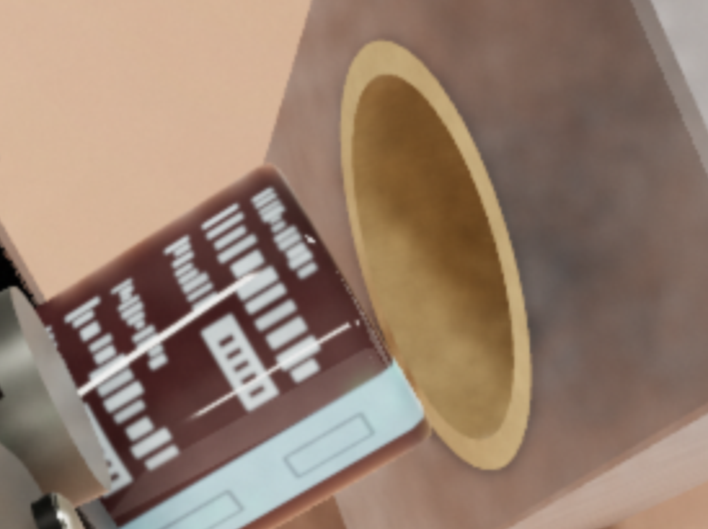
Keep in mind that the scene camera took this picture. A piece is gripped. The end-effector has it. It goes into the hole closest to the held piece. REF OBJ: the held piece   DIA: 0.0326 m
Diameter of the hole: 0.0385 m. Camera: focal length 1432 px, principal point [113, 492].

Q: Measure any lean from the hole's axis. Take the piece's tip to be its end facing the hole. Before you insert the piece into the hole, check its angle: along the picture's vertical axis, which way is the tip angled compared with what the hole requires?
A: Up

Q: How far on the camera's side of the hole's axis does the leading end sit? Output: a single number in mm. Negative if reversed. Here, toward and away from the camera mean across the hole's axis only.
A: 1.4

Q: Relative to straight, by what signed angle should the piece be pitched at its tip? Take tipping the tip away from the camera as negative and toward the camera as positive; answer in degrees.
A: -16°
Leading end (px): [356, 295]
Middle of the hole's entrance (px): [425, 261]
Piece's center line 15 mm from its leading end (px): [229, 372]
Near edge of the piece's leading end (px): [363, 306]
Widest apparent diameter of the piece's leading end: 321 px
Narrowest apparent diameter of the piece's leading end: 3 px
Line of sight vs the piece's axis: 90°
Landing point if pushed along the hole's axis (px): [433, 271]
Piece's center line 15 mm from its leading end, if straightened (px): [216, 340]
